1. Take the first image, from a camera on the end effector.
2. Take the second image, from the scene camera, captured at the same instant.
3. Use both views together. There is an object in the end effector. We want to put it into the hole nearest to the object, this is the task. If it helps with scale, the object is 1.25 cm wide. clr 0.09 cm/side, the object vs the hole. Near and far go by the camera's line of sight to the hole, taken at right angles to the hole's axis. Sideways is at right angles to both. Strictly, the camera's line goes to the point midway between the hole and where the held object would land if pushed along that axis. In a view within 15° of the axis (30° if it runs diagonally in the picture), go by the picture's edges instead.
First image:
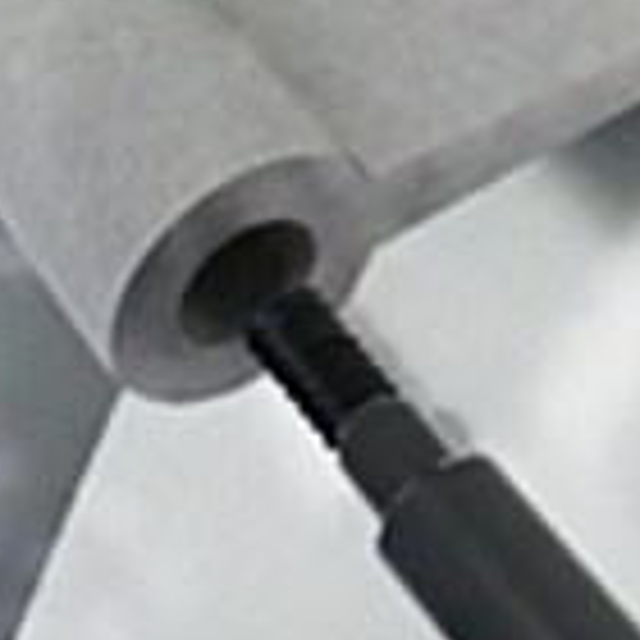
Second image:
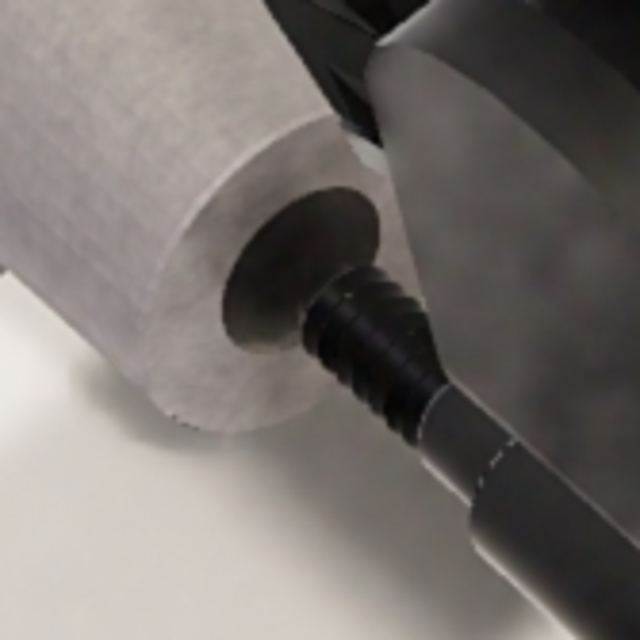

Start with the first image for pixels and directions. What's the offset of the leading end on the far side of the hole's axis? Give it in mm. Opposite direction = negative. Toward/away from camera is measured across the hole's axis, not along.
0.4
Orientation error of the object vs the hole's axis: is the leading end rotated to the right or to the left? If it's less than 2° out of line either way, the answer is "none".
none
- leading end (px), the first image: (270, 303)
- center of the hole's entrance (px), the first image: (248, 284)
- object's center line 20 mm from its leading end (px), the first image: (399, 463)
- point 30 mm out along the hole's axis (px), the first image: (448, 524)
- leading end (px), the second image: (326, 294)
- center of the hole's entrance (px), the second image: (301, 271)
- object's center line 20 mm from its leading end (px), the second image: (493, 445)
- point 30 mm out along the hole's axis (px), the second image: (556, 495)
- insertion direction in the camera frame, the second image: [-0.58, -0.55, 0.60]
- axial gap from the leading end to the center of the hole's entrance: 2.7 mm
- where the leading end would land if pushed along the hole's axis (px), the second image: (304, 274)
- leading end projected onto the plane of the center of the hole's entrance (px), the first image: (253, 283)
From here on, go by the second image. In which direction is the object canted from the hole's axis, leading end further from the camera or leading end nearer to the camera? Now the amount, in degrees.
0°
